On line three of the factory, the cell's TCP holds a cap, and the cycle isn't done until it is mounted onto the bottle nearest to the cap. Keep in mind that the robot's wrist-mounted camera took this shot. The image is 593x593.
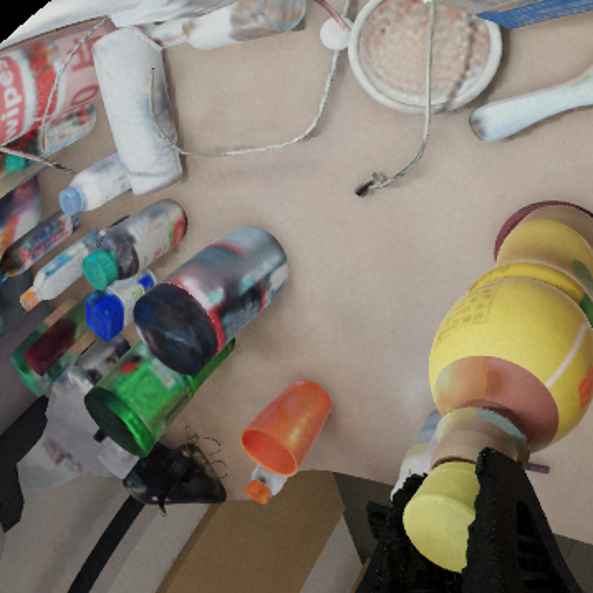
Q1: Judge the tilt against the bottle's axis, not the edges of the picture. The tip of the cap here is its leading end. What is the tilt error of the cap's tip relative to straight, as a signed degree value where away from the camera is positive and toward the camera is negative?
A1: +10.9°
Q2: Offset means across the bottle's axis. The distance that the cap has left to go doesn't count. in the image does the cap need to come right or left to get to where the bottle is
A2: left
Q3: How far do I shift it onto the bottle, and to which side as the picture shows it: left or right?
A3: 3.3 mm to the left
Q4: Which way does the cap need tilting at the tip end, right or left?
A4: Left
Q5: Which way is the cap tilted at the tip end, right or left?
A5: Right
